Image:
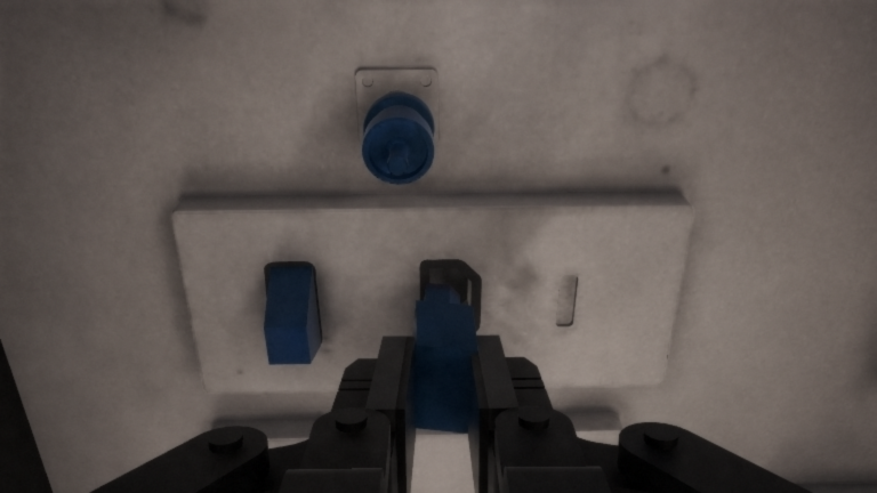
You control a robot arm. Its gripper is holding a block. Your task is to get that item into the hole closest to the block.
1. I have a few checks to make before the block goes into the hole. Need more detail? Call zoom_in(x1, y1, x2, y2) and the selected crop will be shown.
zoom_in(310, 200, 510, 400)
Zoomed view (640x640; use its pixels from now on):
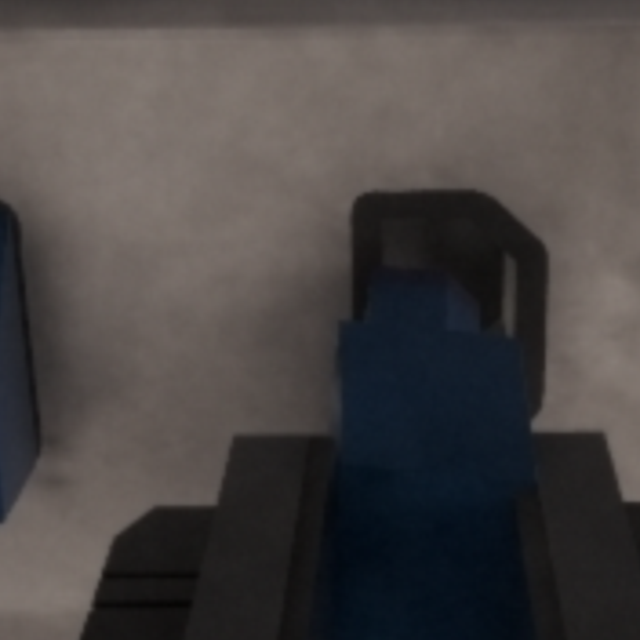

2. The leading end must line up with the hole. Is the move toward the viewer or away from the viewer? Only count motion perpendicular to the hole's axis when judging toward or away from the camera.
Toward

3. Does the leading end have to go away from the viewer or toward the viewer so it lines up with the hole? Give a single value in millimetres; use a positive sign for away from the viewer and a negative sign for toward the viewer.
-1.8

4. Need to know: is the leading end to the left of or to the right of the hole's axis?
Left

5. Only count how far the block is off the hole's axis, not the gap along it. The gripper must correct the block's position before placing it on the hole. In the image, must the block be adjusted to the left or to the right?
To the right

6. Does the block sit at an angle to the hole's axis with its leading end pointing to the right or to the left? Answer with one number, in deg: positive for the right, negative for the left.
1.4

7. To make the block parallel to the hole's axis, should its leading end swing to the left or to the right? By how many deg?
Left, 1.4°
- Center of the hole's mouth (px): (449, 329)
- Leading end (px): (415, 371)
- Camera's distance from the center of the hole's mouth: 17.5 cm
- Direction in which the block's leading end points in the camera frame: [-0.01, -0.46, 0.89]
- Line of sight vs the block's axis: 32.7°
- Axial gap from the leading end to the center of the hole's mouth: 2.6 mm
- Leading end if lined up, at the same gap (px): (451, 348)
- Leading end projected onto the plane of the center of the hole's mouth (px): (414, 352)
